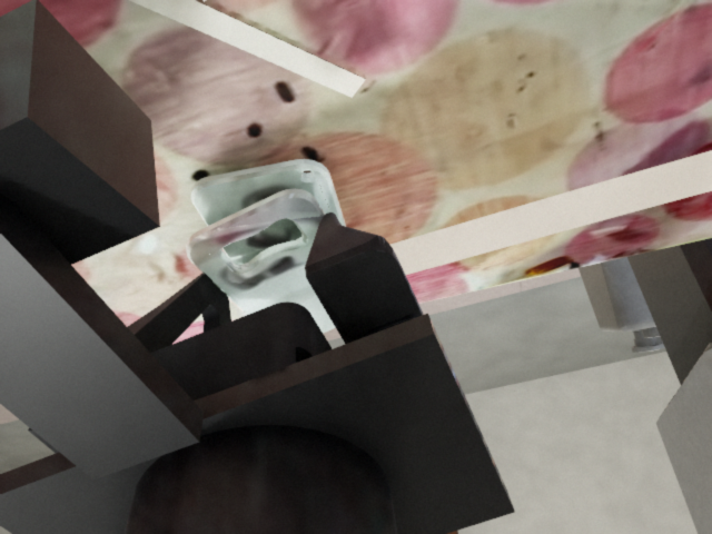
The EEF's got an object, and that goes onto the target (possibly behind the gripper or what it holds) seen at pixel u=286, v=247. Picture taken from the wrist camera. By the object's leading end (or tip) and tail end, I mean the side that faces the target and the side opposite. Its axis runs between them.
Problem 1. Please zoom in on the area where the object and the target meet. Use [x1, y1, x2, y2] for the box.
[180, 70, 450, 340]
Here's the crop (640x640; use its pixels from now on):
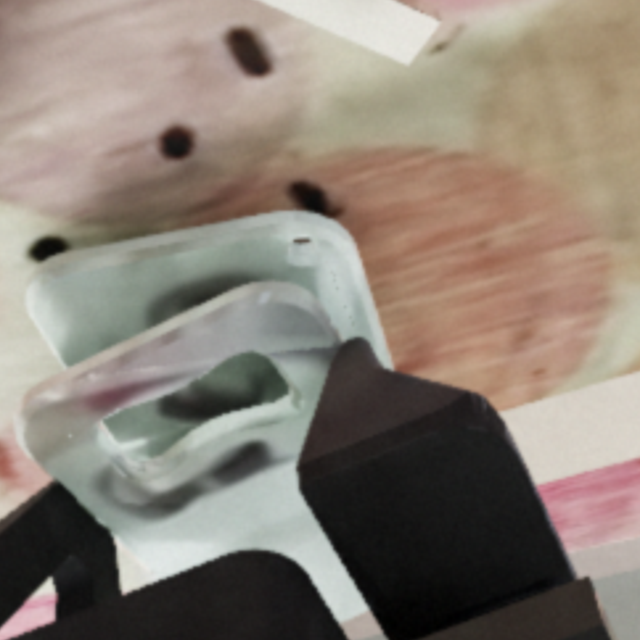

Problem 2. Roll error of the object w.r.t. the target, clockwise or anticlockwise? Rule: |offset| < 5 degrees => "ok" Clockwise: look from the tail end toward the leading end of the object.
Anticlockwise

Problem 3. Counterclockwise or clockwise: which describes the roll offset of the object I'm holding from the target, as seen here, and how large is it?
Counterclockwise, 9°.

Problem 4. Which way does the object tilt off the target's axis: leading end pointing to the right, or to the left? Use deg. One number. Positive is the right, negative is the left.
-9

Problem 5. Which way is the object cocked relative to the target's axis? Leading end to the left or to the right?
Left

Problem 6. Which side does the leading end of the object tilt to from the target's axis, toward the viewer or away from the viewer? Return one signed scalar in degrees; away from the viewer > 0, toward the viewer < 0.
8

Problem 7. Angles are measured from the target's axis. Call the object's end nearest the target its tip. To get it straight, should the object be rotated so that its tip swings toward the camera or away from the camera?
Toward the camera

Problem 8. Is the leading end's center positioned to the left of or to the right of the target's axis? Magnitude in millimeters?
Right, 1.7 mm

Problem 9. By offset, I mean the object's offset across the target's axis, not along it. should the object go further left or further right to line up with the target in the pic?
further left

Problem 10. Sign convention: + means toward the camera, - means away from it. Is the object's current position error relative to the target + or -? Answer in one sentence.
The error is -.

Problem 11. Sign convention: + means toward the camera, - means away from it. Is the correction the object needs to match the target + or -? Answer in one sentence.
The correction is +.
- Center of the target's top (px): (252, 420)
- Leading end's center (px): (264, 482)
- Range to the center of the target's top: 22.5 cm
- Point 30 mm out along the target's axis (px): (257, 581)
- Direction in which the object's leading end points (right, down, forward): [-0.26, -0.74, 0.62]
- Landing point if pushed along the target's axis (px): (262, 440)
